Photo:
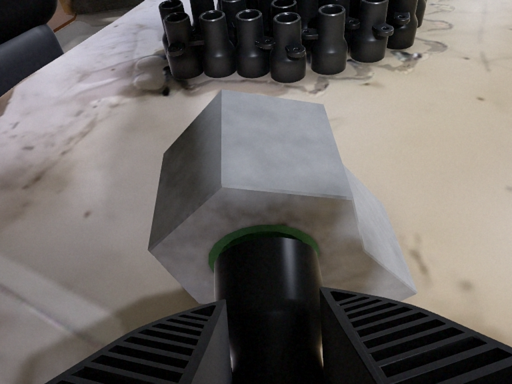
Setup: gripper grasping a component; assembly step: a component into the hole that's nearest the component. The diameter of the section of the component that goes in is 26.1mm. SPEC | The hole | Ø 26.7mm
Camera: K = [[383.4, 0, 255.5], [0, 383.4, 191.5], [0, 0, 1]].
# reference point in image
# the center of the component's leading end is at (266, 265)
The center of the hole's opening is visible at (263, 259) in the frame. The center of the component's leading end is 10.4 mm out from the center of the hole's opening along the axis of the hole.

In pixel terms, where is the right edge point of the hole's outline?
(309, 255)

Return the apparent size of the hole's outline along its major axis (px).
91 px

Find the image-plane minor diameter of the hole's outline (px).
51 px

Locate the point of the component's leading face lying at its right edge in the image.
(318, 259)

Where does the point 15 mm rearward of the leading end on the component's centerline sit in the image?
(272, 324)

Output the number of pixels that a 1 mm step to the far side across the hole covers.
1.9

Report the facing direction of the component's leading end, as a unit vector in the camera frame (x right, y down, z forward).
[-0.08, -0.78, 0.62]

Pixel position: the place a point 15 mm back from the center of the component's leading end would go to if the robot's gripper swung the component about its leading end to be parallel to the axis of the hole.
(271, 321)

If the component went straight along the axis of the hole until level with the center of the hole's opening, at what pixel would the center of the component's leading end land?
(263, 232)

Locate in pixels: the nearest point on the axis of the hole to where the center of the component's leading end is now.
(266, 291)

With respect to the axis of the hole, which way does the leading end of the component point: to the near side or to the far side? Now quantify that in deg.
near side, 5 degrees

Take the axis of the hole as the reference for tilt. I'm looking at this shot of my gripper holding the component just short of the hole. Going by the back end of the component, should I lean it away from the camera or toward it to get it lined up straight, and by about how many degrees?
Toward the camera, 5°

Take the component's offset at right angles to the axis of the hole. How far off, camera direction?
13.1 mm too close to the camera.

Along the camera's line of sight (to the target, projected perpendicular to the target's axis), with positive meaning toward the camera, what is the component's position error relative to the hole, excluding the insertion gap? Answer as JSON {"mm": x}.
{"mm": 13.1}
